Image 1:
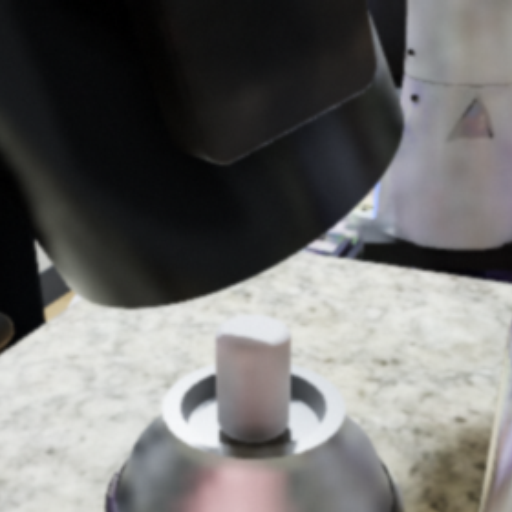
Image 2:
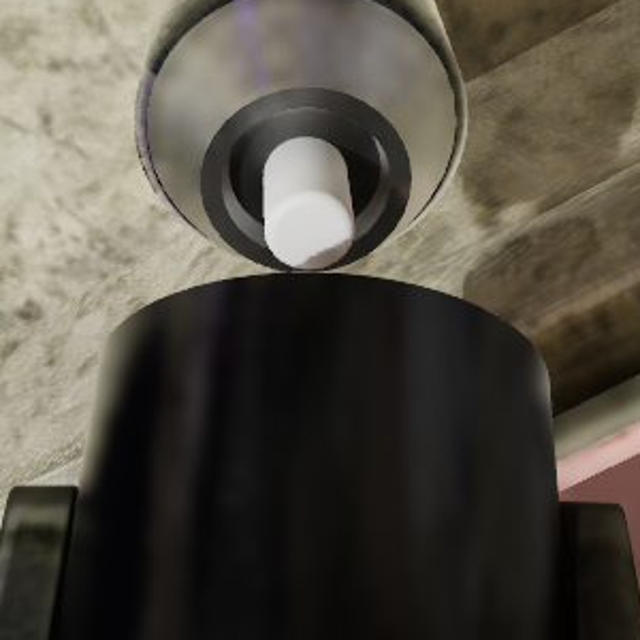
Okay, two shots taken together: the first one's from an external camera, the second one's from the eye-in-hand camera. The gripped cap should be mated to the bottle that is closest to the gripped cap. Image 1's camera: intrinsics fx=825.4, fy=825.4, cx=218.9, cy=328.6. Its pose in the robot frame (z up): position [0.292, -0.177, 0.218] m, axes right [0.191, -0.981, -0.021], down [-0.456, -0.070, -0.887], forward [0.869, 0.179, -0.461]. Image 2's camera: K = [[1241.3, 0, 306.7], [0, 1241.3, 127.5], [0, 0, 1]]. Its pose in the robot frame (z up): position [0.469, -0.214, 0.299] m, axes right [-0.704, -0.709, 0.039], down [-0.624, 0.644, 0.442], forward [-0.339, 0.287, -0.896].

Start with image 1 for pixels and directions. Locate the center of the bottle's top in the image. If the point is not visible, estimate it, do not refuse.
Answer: x=253, y=328
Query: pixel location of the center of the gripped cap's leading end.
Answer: x=223, y=181
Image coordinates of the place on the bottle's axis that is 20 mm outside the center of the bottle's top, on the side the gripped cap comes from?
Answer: x=252, y=206
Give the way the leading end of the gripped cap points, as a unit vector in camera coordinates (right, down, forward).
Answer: [0.42, 0.71, 0.57]
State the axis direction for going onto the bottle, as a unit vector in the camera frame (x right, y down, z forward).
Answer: [0.02, 0.89, 0.46]
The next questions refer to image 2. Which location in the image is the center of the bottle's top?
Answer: x=310, y=235
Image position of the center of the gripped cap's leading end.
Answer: x=321, y=386
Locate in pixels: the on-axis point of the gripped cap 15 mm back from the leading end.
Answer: x=317, y=514
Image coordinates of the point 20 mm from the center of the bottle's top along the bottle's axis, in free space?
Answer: x=317, y=324
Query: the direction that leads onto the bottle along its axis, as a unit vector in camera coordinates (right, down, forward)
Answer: [-0.04, -0.44, 0.90]
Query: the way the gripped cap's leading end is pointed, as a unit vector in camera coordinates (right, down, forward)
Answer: [0.04, -0.79, 0.62]
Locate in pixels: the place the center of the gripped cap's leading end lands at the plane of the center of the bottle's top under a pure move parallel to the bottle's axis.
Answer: x=312, y=269
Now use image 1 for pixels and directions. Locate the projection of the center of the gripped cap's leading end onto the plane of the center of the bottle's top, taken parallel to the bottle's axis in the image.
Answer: x=226, y=339
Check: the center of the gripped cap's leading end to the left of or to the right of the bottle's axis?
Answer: Left
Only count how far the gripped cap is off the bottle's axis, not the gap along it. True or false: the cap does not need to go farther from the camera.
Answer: False
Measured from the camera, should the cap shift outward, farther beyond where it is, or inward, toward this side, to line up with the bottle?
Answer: Outward
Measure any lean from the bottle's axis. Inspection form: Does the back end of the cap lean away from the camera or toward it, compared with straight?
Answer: The back end leans 12° toward the camera.
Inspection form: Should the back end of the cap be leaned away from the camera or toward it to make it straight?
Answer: The back end should be leaned 12° away from the camera.
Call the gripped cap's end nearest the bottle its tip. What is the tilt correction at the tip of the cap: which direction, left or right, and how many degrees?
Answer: Left, 23°
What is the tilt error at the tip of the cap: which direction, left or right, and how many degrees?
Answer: Right, 23°
